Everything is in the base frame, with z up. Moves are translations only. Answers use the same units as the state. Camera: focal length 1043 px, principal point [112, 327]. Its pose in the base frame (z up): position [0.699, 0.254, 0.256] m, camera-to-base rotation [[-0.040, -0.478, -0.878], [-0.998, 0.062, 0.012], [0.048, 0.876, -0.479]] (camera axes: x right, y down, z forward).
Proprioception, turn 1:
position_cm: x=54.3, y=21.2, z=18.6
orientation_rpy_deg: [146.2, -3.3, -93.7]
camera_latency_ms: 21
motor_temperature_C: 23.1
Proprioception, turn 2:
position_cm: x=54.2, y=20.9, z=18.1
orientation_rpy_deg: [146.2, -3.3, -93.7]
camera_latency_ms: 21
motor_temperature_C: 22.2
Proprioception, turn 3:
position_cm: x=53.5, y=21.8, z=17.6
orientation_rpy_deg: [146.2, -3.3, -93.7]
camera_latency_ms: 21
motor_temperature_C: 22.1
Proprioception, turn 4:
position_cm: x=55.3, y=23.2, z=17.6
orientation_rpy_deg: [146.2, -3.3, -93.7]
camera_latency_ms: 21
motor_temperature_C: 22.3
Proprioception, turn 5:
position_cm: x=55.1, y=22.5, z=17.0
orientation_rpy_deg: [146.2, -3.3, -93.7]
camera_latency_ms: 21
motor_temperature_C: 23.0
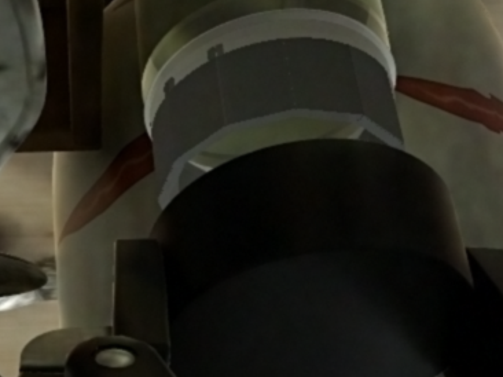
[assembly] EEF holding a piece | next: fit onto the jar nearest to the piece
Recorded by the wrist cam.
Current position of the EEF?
x=55.1, y=22.5, z=17.0
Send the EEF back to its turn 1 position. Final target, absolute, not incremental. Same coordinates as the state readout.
x=54.3, y=21.2, z=18.6
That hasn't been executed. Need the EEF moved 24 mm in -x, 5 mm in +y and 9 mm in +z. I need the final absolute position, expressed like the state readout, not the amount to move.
x=52.7, y=23.0, z=17.9
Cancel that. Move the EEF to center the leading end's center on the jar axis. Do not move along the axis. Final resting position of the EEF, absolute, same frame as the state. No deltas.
x=54.3, y=22.4, z=17.0
